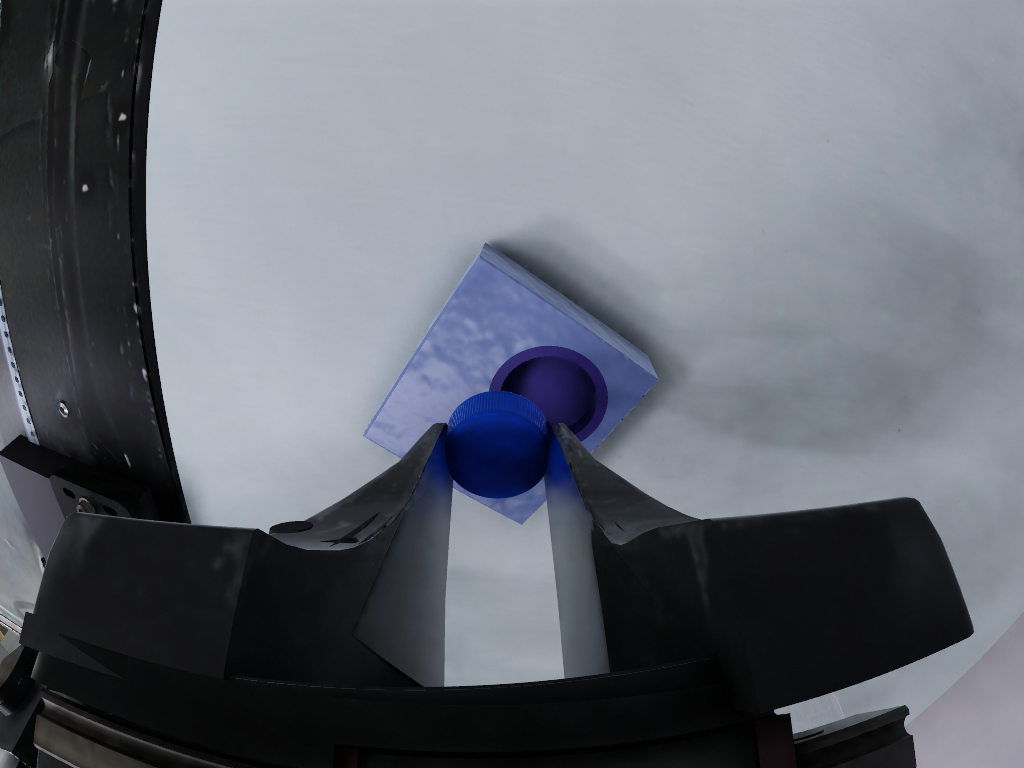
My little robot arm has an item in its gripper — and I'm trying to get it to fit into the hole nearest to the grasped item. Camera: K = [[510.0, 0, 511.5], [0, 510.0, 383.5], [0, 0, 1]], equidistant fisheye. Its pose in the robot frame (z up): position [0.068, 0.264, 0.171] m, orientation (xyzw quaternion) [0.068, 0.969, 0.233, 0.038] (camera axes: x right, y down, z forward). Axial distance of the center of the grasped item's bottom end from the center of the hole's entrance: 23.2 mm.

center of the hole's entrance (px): (548, 401)
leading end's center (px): (497, 435)
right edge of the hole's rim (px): (596, 403)
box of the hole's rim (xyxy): [499, 356, 596, 442]
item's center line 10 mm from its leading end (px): (497, 454)
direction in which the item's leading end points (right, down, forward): [-0.01, -0.45, 0.89]
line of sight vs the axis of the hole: 29 degrees
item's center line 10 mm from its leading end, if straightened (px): (495, 455)
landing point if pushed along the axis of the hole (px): (502, 398)
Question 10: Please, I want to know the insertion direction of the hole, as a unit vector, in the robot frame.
[0.00, 0.00, -1.00]
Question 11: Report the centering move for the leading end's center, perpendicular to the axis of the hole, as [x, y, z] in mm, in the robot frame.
[-15.3, 3.0, 0.0]
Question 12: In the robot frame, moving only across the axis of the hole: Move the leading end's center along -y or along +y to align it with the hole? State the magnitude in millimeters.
3 mm +y
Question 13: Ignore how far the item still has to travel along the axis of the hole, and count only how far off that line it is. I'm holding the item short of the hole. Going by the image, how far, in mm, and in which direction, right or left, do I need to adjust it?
16 mm, right
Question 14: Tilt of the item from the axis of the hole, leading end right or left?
left
